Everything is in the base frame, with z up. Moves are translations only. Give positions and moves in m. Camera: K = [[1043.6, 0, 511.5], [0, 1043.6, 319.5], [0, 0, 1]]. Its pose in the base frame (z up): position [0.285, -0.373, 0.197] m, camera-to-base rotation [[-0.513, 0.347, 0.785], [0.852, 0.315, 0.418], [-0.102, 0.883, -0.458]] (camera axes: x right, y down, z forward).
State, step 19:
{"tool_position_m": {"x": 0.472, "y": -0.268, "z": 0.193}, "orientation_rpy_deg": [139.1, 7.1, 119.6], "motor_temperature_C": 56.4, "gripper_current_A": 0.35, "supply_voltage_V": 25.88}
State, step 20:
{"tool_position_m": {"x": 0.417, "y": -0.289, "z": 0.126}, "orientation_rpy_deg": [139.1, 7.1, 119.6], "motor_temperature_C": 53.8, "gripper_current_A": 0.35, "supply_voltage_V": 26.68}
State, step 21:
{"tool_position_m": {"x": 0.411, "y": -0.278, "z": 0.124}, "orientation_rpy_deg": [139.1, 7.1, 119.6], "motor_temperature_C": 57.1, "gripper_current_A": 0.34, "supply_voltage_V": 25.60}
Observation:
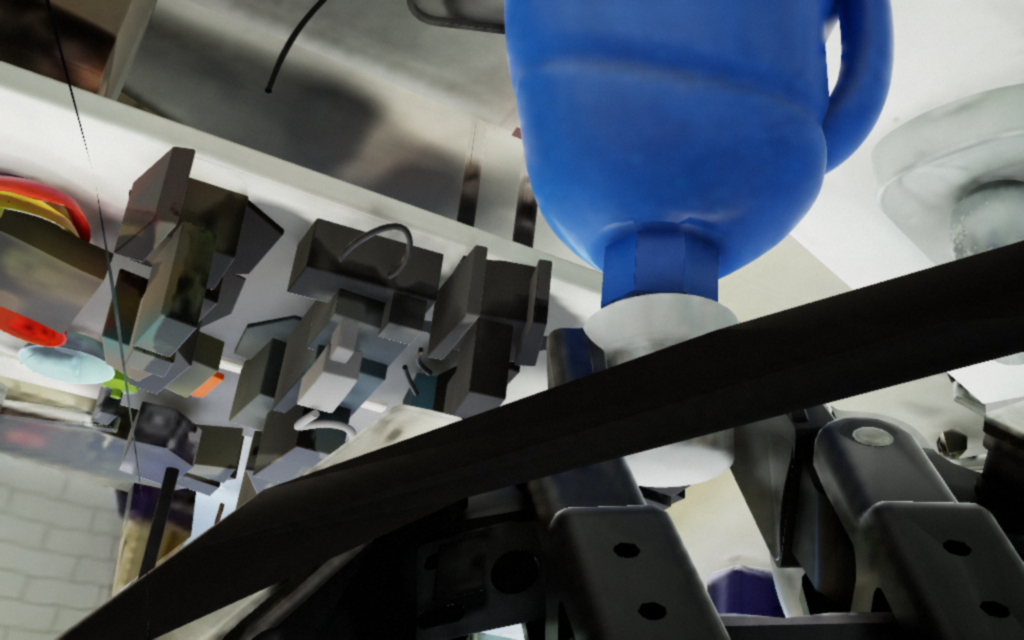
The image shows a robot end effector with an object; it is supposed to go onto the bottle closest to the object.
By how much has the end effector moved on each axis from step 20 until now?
{"x": -0.006, "y": 0.011, "z": -0.002}
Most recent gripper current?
0.34 A
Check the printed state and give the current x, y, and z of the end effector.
{"x": 0.411, "y": -0.278, "z": 0.124}
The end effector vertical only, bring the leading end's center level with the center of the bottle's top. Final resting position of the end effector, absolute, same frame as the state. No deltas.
{"x": 0.411, "y": -0.278, "z": 0.121}
